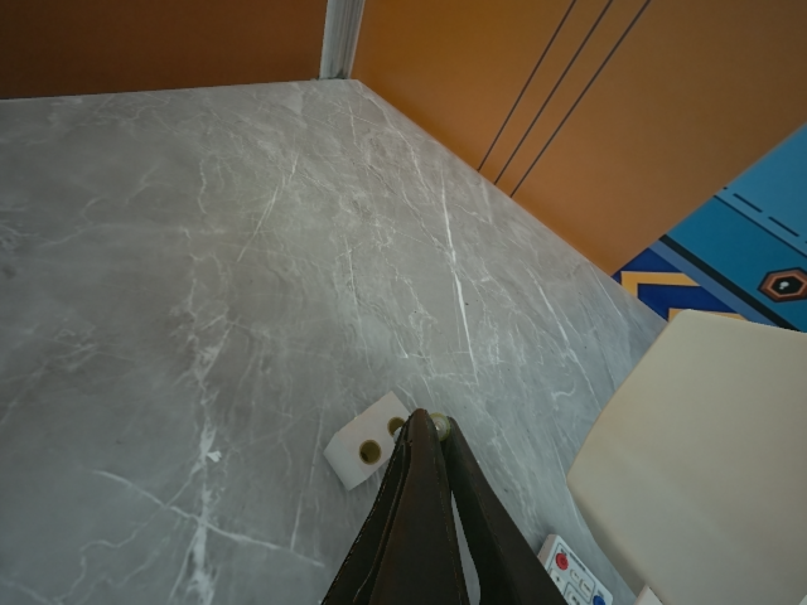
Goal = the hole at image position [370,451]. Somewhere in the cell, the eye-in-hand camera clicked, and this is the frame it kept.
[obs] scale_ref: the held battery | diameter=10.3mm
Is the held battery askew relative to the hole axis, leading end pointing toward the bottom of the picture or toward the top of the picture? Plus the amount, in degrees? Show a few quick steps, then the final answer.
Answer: Leading end at [402, 438]
30 mm back along its center line: [425, 430]
If it were straight, that would be at [426, 420]
The difference has a component of 10.5 px toward the bottom of the picture
At about 2.48 px/mm, that's 10.5 / 2.48 = 4.2 mm
Its rear end leans asin(4.2 / 30) = 8° that way, so its leading end points toward the top of the picture
Answer: 8° up
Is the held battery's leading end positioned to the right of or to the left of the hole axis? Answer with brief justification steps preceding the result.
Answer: Leading end at [402, 438], hole at [370, 451]
Gap along the axis ≈ 33.1 mm
Pushed straight in, it lands at [384, 453]
Its miss has a component of 13.9 px right
Scale that way ≈ 1.73 px/mm
Offset = 13.9 / 1.73 = 8.0 mm
Answer: right
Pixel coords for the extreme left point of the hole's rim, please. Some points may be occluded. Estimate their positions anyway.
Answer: [360, 451]
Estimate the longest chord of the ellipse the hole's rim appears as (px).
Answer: 21
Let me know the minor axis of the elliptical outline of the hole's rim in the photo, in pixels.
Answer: 19
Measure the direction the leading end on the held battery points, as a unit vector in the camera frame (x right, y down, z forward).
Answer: [-0.31, 0.46, 0.83]
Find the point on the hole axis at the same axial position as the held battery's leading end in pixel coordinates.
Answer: [387, 436]
